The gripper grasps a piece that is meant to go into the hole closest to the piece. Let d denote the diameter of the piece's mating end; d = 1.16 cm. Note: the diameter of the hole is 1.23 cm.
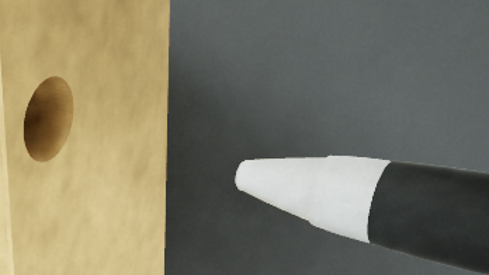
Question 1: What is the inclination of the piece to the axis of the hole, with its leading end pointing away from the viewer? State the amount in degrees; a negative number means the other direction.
-1
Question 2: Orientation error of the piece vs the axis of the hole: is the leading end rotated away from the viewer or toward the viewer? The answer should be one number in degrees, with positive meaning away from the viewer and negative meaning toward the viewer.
-1
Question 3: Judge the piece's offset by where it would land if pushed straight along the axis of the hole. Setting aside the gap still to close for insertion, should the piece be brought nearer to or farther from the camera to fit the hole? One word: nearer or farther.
nearer
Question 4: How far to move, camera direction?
9.0 mm toward the camera.
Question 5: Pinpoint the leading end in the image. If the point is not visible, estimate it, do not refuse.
[241, 174]
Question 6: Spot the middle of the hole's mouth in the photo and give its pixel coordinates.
[49, 119]
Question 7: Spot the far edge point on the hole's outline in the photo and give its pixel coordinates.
[71, 124]
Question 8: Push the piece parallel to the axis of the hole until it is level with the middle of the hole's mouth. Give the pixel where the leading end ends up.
[78, 138]
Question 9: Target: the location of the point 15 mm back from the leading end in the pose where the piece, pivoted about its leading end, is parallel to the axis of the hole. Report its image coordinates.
[352, 198]
